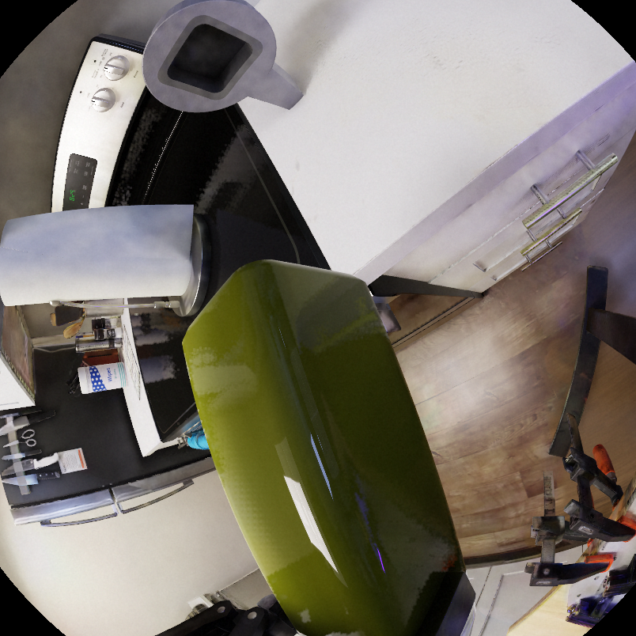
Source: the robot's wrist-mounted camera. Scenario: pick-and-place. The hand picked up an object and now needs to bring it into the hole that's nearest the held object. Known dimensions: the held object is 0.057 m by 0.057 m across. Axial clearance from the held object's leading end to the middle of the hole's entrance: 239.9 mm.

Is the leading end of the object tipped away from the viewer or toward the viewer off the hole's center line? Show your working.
If it were straight, the object would be seen about 72° from end-on
It's seen about 68° from end-on
Its back end leans 72 - 68 = 4° toward the viewer, so its leading end points away from the viewer
=> away
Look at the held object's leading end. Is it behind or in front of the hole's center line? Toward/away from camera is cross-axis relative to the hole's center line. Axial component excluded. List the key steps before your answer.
Leading end at (270, 305), hole at (209, 60)
Gap along the axis ≈ 239.9 mm
Pushed straight in, it lands at (209, 56)
Its miss has a component of 3.2 px toward the viewer
Scale that way ≈ 0.91 px/mm
Offset = 3.2 / 0.91 = 3.5 mm
=> in front
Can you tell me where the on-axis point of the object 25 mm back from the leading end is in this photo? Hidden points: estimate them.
(290, 369)
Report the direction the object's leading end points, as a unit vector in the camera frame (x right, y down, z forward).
[-0.33, -0.91, 0.26]
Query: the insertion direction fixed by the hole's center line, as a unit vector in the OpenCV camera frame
[-0.33, -0.92, 0.19]
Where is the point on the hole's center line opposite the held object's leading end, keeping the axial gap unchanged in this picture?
(270, 308)
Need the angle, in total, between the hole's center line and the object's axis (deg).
4
